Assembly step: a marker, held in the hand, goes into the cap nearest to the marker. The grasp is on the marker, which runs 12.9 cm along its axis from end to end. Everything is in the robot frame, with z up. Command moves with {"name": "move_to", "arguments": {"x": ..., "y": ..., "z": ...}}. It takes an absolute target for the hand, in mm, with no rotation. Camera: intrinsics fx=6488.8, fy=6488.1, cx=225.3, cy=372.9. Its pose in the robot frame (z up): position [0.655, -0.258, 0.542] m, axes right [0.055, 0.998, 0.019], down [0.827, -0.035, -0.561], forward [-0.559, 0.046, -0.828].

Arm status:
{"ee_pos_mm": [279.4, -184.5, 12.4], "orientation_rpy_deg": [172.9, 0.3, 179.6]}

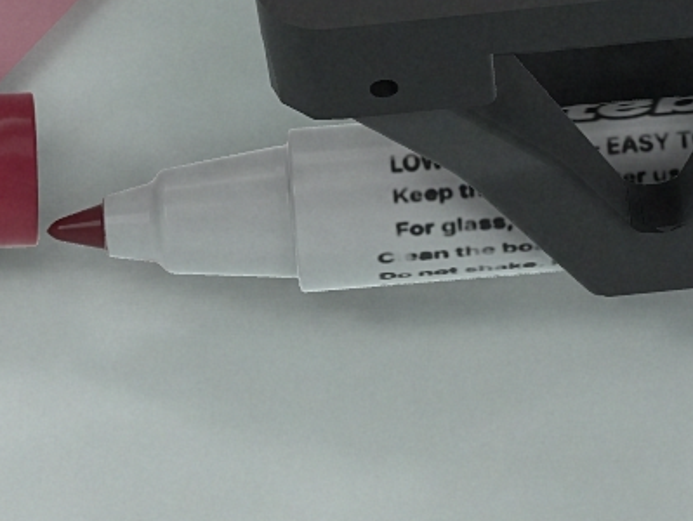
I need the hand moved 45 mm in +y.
{"name": "move_to", "arguments": {"x": 279.4, "y": -139.5, "z": 12.4}}
